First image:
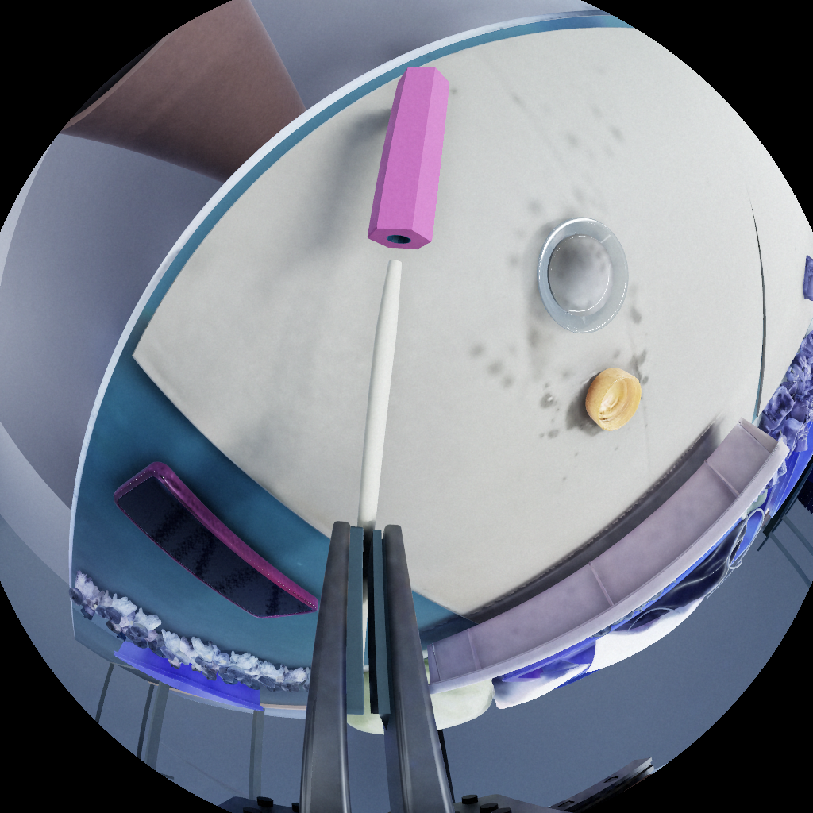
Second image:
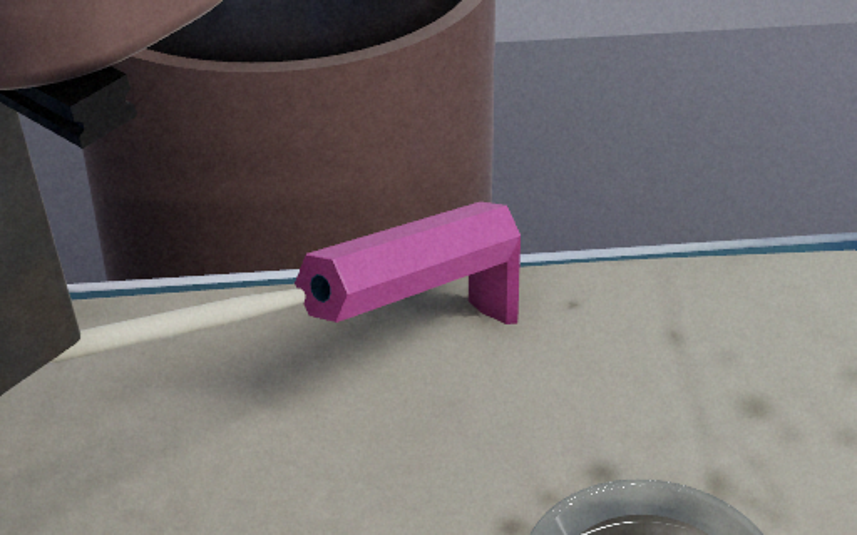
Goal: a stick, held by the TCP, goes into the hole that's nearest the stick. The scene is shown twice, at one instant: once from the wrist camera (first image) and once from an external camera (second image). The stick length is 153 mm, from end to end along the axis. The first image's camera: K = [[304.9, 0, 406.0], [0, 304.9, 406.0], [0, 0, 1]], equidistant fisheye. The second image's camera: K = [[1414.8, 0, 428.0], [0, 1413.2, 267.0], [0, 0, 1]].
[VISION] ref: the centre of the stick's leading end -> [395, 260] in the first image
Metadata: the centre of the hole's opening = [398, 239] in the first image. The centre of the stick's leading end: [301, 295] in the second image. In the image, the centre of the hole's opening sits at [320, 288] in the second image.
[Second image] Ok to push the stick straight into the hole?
No. Tilt the stick's rear end 4° down in the image and 2° farther from the camera, pivoting on its leading end. Then push it straight in.
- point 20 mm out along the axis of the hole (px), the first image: [388, 318]
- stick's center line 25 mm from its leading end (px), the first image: [382, 362]
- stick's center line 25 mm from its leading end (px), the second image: [211, 315]
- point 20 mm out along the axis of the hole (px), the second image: [251, 311]
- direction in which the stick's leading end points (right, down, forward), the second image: [0.63, -0.14, 0.76]
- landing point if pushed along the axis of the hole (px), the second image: [319, 289]
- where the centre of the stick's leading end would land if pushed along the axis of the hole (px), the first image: [398, 239]
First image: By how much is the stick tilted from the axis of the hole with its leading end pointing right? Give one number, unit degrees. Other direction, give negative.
0
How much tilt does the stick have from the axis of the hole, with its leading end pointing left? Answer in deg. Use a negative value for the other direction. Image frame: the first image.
0
